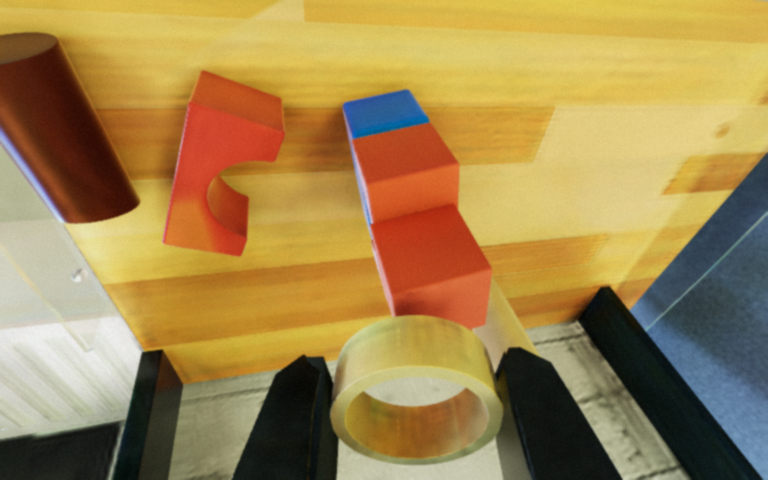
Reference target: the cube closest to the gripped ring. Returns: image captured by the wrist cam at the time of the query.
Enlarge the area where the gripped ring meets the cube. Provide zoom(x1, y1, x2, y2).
zoom(180, 160, 500, 480)
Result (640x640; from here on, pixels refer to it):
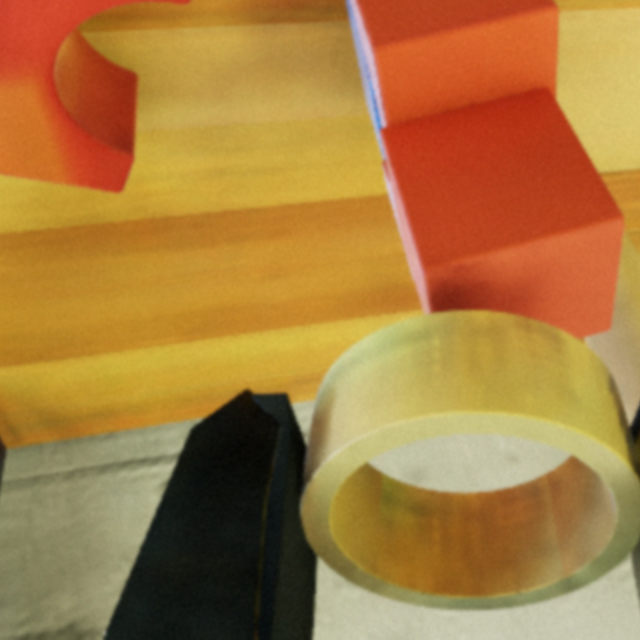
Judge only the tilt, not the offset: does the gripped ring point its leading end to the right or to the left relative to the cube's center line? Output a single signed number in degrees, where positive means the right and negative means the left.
11
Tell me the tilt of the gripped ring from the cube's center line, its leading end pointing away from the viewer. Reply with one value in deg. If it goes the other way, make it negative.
14
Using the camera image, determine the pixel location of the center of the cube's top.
(528,306)
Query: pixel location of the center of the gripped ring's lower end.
(466,418)
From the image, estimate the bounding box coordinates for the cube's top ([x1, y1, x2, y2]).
[423, 217, 629, 380]
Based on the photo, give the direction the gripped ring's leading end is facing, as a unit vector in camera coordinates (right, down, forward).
[0.02, -0.55, 0.84]
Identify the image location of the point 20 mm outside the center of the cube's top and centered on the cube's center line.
(580,429)
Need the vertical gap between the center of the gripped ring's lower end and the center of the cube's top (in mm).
14.4
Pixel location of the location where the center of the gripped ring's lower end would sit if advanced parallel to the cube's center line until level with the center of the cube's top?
(438,329)
